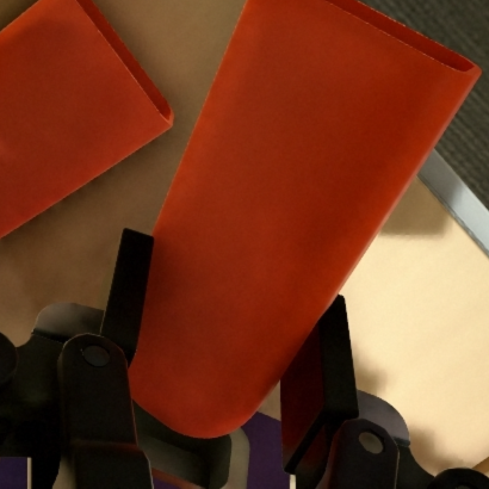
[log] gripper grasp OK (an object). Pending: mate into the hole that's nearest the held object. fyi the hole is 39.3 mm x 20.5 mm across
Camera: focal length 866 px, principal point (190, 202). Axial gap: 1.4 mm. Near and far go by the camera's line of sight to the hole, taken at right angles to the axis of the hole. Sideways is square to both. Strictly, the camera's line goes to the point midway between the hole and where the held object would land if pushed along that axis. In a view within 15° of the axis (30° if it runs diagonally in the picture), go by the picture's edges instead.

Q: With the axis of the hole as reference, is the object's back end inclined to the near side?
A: no

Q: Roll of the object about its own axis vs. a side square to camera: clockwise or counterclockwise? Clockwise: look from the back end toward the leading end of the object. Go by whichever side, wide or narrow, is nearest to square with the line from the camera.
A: clockwise

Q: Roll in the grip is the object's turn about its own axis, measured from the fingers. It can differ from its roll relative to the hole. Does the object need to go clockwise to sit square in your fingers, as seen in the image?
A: No

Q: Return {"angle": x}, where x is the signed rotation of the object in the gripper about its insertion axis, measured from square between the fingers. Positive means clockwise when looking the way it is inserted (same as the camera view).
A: {"angle": 27}

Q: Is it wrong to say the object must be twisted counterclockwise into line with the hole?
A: No

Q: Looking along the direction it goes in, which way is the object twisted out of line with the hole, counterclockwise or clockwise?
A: It's twisted 24° clockwise out of line.

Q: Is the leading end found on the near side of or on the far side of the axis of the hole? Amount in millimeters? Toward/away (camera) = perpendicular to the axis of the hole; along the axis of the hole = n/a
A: far side, 8.0 mm

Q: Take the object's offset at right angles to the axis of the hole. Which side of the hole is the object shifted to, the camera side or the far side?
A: The far side, 8.0 mm.
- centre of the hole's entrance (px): (154, 431)
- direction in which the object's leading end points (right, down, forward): [-0.39, 0.82, 0.42]
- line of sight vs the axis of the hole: 44°
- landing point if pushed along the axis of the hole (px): (166, 410)
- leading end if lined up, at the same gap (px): (156, 427)
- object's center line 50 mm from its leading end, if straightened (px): (257, 255)
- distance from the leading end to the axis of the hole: 8.0 mm
